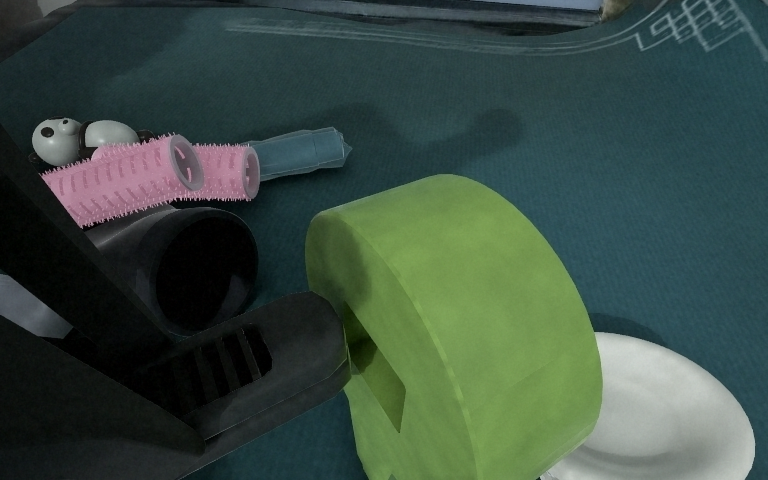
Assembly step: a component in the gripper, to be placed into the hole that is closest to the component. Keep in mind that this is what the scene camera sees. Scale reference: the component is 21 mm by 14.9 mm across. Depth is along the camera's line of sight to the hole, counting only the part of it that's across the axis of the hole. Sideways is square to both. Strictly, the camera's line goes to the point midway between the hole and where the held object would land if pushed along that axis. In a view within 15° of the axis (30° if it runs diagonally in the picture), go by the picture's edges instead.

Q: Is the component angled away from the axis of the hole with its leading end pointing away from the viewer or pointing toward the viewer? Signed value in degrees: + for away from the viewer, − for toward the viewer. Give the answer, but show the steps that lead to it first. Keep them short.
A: If it were straight, the component would be seen about 75° from end-on
It's seen about 81° from end-on
Its back end leans 81 - 75 = 6° away from the viewer, so its leading end points toward the viewer
Answer: -6

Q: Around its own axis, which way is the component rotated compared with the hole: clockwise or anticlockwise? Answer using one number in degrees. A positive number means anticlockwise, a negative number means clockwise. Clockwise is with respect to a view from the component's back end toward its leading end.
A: 3

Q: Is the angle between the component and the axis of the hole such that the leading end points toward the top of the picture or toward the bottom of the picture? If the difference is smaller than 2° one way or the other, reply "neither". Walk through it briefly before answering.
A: Leading end at (340, 330)
30 mm back along its center line: (209, 393)
If it were straight, that would be at (206, 391)
The difference has a component of 1.9 px toward the bottom of the picture
At about 4.97 px/mm, that's 1.9 / 4.97 = 0.4 mm
Its back end leans asin(0.4 / 30) = 1° that way, so its leading end points toward the top of the picture
Answer: neither

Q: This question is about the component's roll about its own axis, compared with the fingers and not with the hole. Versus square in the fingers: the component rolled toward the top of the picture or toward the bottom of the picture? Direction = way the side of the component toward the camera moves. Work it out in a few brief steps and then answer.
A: Across its leading end, its midline runs from (328, 309) to (354, 353)
Square in the fingers, that would run from (327, 307) to (354, 355)
So it's rolled about 8° toward the top of the picture
Answer: up

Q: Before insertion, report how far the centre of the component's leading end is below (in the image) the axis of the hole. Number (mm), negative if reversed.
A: -10.1

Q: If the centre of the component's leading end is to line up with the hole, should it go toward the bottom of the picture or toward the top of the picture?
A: down
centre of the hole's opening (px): (371, 365)
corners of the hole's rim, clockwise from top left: (343, 297), (406, 388), (399, 435), (344, 348)
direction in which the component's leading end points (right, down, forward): [0.87, -0.37, 0.32]
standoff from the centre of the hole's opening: 3.3 mm
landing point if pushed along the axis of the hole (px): (353, 324)
